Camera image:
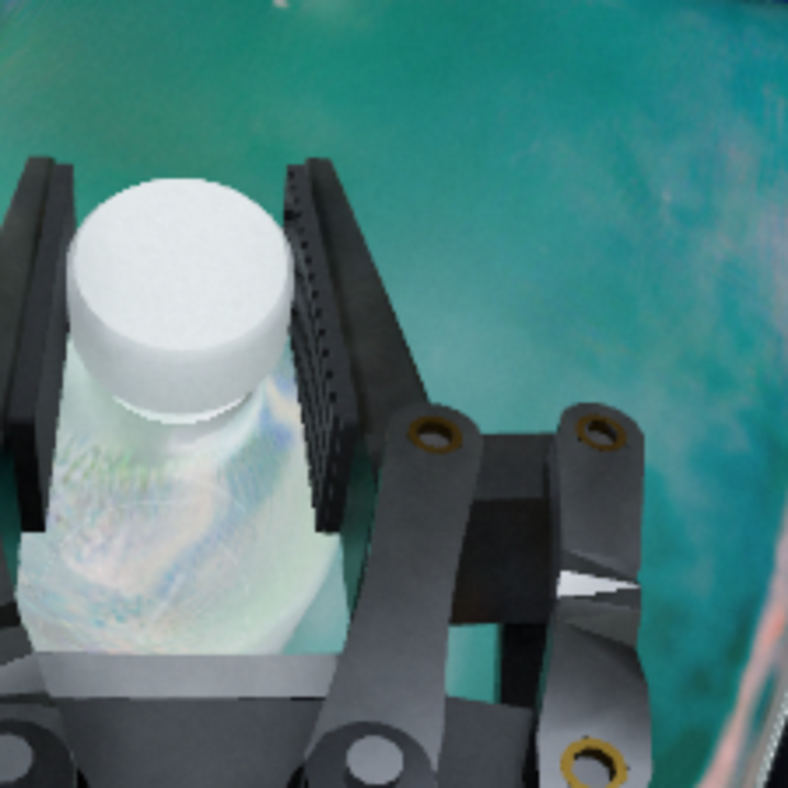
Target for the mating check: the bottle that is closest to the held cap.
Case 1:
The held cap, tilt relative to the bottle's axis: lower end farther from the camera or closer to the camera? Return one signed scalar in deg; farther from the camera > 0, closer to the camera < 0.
-3
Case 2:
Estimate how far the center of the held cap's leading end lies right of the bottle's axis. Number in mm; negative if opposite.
0
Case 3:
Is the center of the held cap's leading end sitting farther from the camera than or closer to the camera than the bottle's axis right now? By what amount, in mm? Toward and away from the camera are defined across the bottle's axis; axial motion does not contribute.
2 mm closer
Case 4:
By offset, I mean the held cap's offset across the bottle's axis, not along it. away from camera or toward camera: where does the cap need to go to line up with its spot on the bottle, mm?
away from camera, 2 mm
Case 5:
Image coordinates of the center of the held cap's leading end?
(178, 320)
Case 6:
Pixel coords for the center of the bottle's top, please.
(178, 345)
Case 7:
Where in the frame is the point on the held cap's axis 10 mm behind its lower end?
(179, 285)
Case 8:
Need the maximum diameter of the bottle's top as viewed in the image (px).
172
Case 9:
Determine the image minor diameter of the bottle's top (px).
149
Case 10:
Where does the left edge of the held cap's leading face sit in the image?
(69, 316)
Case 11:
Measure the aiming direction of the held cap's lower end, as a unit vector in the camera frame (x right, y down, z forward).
[0.02, 0.53, 0.85]
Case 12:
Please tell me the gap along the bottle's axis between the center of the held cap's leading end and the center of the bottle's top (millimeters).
12
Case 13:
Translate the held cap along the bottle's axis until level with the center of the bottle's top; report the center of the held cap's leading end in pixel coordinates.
(177, 356)
